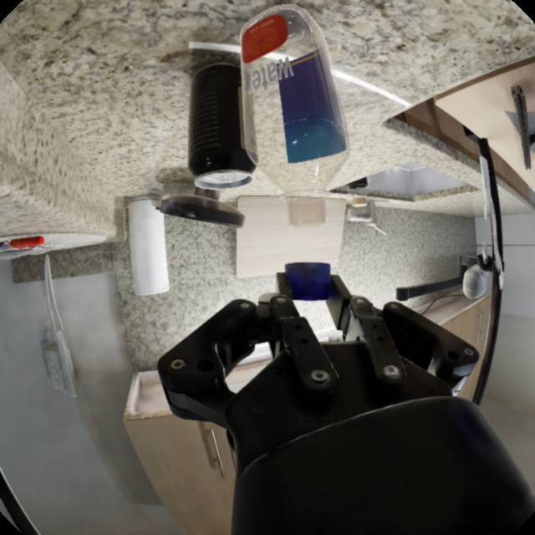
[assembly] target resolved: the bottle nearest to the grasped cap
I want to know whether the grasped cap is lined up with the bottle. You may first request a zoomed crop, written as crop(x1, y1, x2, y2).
crop(240, 190, 380, 330)
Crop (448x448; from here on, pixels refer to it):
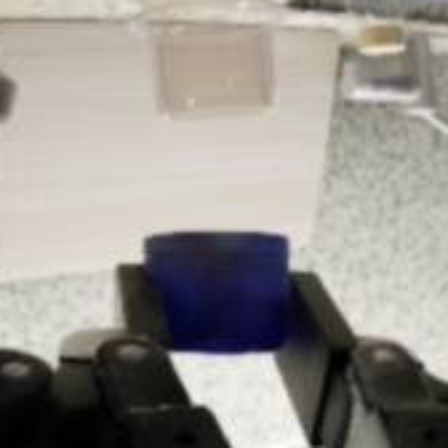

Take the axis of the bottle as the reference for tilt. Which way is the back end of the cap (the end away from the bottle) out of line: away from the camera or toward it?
Toward it

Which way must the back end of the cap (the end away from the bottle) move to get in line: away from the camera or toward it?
Away from the camera

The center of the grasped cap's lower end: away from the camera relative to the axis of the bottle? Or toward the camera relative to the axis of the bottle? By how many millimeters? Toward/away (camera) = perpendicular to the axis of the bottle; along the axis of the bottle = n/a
Can't tell exactly from this view: somewhere between 4 mm away and 29 mm away. I'd look again from closer, or from another side.

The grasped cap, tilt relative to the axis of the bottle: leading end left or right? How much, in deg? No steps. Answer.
right, 4 deg

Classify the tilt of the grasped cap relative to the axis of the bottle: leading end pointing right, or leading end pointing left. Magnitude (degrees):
right, 4 deg

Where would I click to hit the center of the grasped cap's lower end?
(216, 239)

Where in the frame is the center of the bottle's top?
(217, 114)

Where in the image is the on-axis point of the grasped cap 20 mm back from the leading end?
(215, 335)

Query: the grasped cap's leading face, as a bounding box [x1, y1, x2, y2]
[142, 230, 289, 246]

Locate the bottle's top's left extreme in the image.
(153, 119)

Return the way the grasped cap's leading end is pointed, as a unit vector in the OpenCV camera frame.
[0.01, -1.00, 0.10]

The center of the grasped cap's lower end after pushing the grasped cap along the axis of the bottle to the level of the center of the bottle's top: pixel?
(207, 118)

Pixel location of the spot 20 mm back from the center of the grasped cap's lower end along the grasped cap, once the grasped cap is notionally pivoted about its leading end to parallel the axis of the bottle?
(221, 333)
